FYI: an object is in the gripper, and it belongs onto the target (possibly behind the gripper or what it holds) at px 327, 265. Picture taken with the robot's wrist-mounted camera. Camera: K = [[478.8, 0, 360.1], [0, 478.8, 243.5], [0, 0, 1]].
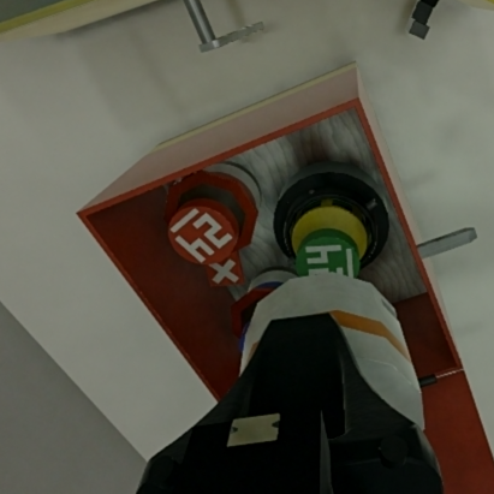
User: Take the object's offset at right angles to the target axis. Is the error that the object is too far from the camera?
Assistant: Yes
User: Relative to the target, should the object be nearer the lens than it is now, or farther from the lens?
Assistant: Nearer
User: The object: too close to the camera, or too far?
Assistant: Too far
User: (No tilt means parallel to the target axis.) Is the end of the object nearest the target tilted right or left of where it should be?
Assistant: left
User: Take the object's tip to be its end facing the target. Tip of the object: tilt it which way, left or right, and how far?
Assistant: 6° to the right
